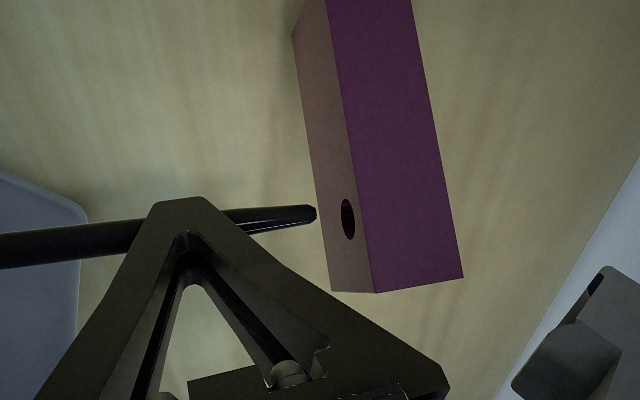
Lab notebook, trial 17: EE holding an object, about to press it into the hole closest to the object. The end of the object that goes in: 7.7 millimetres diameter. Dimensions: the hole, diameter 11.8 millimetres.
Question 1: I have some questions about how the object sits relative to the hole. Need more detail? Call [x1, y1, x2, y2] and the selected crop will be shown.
[240, 130, 410, 300]
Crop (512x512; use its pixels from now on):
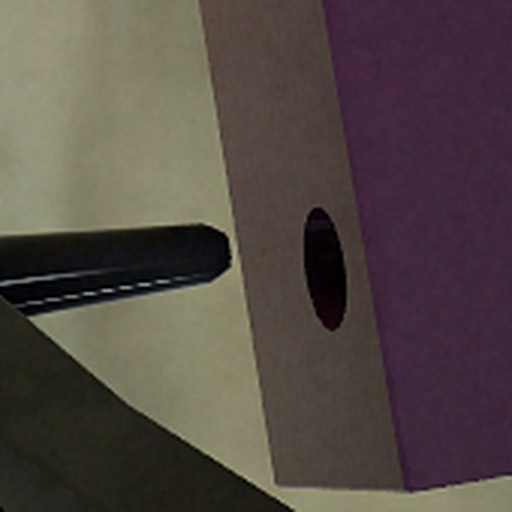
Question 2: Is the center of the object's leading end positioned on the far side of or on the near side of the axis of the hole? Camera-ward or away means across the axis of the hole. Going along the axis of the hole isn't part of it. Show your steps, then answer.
Leading end at [226, 250], hole at [324, 269]
Gap along the axis ≈ 8.2 mm
Pushed straight in, it lands at [307, 240]
Its miss has a component of 13.2 px to the far side
Scale that way ≈ 3.32 px/mm
Offset = 13.2 / 3.32 = 4.0 mm
=> Far side
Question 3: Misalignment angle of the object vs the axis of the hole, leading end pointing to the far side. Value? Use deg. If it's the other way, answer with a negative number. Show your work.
If it were straight, the object would be seen about 75° from end-on
It's seen about 75° from end-on
Its tail end leans 75 - 75 = 0°
=> 0
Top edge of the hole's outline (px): [315, 206]
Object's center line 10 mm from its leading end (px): [124, 263]
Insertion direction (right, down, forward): [0.95, -0.12, 0.27]
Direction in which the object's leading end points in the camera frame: [0.96, -0.11, 0.27]
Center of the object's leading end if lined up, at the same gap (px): [241, 280]
